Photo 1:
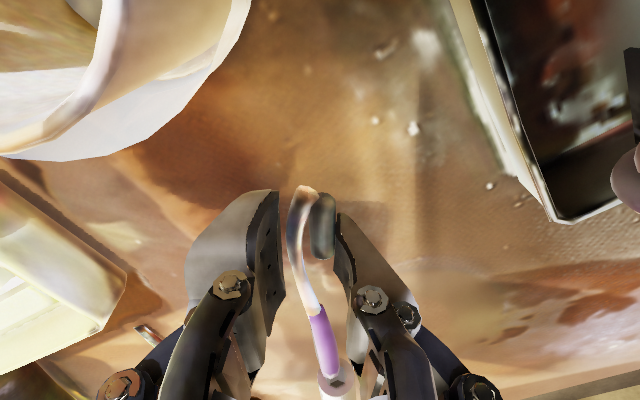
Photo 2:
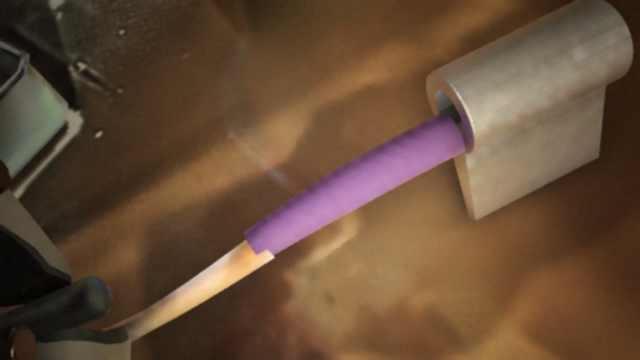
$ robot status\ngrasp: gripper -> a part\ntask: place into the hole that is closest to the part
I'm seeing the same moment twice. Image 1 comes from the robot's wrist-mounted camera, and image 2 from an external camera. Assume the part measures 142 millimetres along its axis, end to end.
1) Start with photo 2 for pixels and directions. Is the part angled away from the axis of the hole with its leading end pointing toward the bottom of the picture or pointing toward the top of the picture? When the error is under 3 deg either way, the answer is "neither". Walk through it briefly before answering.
Leading end at (452, 132)
50 mm back along its center line: (291, 215)
If it were straight, that would be at (291, 214)
The difference has a component of 1.8 px toward the bottom of the picture
At about 3.66 px/mm, that's 1.8 / 3.66 = 0.5 mm
Its tail end leans asin(0.5 / 50) = 1° that way, so its leading end points toward the top of the picture
=> neither
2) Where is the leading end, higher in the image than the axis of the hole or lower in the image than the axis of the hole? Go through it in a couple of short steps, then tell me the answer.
Leading end at (452, 132), hole at (448, 114)
Gap along the axis ≈ 0.7 mm
Pushed straight in, it lands at (454, 131)
Its miss has a component of 18.1 px toward the bottom of the picture
Scale that way ≈ 3.64 px/mm
Offset = 18.1 / 3.64 = 5.0 mm
=> lower
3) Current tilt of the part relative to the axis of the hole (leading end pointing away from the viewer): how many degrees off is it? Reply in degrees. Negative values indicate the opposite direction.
0
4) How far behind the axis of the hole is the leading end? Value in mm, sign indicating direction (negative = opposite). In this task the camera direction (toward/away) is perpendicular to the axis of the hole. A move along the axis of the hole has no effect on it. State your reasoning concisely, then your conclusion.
Photo 2: leading end at (452, 132), hole at (448, 114)
Photo 1: leading end at (330, 368), hole at (335, 375)
Let g be the gap along the axis, d the offset away from photo 2's camera, and s the offset downward in photo 2
s ≈ 5.0 mm
In photo 2 it looks 1.3 mm out along the axis: 0.95 g + 0.32 d - 0.01 s = 1.3
In photo 1 it looks 4.5 mm out along the axis: 0.42 g + 0.75 d + 0.51 s = 4.5
Solving: g = 0.7 mm, d = 2.2 mm
=> 2.2
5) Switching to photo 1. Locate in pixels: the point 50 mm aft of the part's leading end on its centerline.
(323, 324)
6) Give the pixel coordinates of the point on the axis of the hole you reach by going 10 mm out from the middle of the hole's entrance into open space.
(334, 368)
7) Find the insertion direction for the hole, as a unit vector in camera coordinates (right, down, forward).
[0.10, 0.82, 0.57]
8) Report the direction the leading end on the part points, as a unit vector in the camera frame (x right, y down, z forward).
[0.10, 0.82, 0.56]
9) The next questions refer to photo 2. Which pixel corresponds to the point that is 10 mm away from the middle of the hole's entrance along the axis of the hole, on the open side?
(416, 130)
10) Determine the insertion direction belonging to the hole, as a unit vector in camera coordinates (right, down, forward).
[0.89, -0.45, 0.04]
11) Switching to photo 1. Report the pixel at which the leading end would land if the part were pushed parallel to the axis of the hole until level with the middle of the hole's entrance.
(330, 369)
